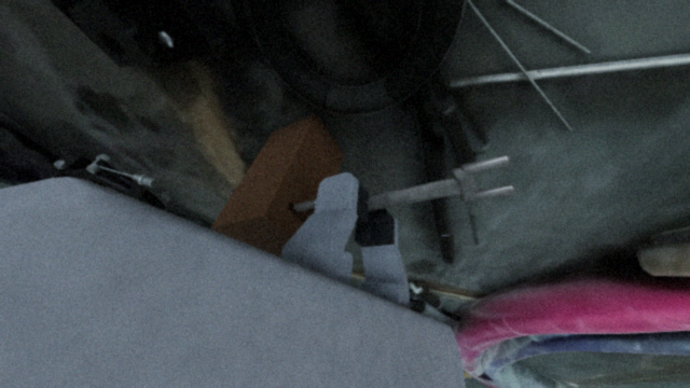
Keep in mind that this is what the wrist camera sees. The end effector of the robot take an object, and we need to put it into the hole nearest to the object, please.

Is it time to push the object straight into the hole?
No. Twist the object 2 deg anticlockwise, as seen from its tail end. Shift the object 1.0 mm toward the top of the picture and 1.7 mm nearer to the camera. Then push it straight in.
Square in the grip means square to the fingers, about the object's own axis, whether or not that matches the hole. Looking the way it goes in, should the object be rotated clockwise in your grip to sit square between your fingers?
No
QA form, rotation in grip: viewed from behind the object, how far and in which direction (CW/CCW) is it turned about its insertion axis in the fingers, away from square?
14° CW
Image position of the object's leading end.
(303, 216)
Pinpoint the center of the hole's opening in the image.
(299, 215)
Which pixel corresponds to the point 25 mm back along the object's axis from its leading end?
(340, 209)
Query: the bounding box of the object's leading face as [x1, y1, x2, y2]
[292, 204, 313, 228]
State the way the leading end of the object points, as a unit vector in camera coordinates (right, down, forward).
[-0.84, 0.20, 0.50]
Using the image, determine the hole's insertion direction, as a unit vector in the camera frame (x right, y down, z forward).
[-0.84, 0.19, 0.51]
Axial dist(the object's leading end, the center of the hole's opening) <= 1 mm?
yes
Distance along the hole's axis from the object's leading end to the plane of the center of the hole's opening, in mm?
0.7 mm
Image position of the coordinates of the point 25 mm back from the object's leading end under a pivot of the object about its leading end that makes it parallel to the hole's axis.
(339, 209)
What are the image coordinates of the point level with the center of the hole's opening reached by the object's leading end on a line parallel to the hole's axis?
(302, 216)
